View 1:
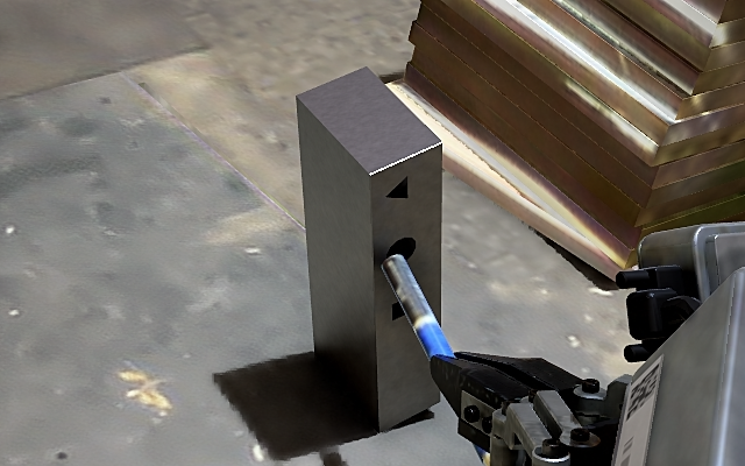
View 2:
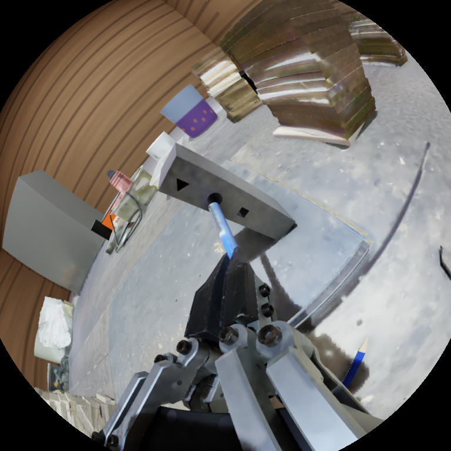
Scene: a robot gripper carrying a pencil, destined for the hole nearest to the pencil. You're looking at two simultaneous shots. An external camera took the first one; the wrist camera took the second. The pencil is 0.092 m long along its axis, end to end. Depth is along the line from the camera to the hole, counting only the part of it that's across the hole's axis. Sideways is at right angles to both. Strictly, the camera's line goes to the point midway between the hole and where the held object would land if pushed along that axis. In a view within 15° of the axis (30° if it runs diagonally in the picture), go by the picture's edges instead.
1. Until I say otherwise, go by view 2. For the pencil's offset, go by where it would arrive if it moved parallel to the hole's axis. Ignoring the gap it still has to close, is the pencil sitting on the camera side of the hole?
No
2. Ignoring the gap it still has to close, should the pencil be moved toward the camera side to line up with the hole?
Yes
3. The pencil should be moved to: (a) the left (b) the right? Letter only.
b
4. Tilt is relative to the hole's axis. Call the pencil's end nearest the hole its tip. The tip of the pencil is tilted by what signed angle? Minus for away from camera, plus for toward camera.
+14°
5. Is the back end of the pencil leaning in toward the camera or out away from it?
away
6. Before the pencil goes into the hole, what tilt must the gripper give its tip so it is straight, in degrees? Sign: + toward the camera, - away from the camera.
-14°
